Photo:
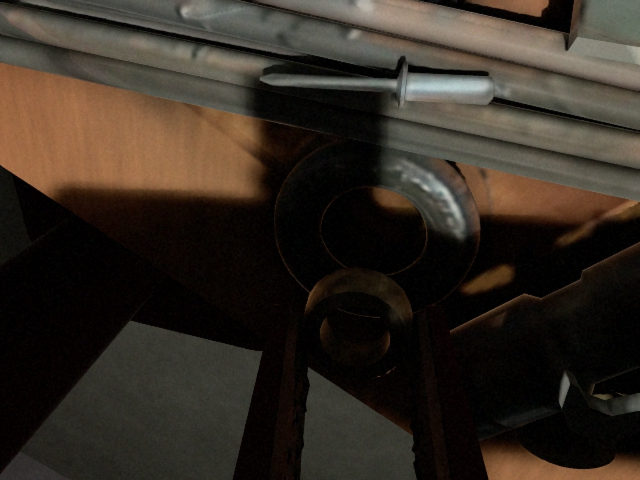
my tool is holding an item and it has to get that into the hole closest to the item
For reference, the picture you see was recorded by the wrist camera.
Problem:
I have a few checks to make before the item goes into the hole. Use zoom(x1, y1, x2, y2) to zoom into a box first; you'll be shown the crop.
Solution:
zoom(190, 70, 490, 370)
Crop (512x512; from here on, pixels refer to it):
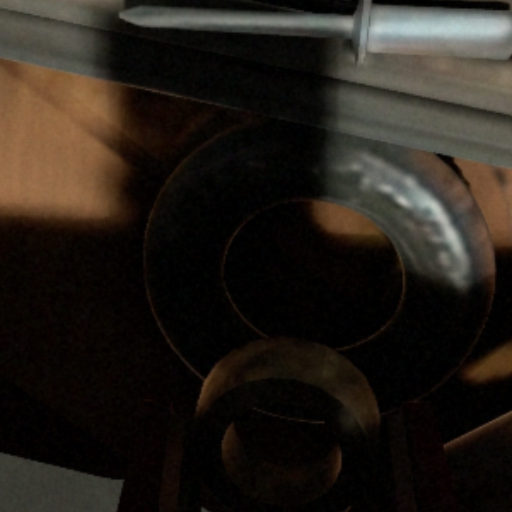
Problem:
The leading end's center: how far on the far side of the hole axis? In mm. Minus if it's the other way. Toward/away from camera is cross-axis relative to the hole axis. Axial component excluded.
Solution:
6
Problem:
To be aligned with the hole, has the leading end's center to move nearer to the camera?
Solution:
Yes
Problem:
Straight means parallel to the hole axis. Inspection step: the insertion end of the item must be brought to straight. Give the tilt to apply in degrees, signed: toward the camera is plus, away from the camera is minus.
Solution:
10°
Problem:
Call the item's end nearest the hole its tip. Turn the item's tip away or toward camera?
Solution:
toward
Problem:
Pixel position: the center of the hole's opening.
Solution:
[308, 297]
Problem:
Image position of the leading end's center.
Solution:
[287, 419]
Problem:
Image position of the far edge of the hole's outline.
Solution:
[289, 386]
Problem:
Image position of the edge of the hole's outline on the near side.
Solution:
[329, 192]
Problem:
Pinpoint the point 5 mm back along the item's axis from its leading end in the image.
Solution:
[283, 440]
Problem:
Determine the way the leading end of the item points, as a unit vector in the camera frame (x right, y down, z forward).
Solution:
[0.17, -0.36, 0.92]
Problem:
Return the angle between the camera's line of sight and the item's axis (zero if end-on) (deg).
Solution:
31 deg
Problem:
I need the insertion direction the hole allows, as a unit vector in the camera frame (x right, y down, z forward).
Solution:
[0.20, -0.50, 0.84]
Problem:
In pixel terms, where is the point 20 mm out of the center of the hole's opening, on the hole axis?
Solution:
[290, 380]
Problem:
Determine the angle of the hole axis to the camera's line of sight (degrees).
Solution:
32 deg
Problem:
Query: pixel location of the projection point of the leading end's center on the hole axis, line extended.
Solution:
[290, 382]
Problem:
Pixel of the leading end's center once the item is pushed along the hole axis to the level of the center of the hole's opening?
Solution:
[305, 330]
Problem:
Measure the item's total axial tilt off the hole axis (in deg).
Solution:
10 deg
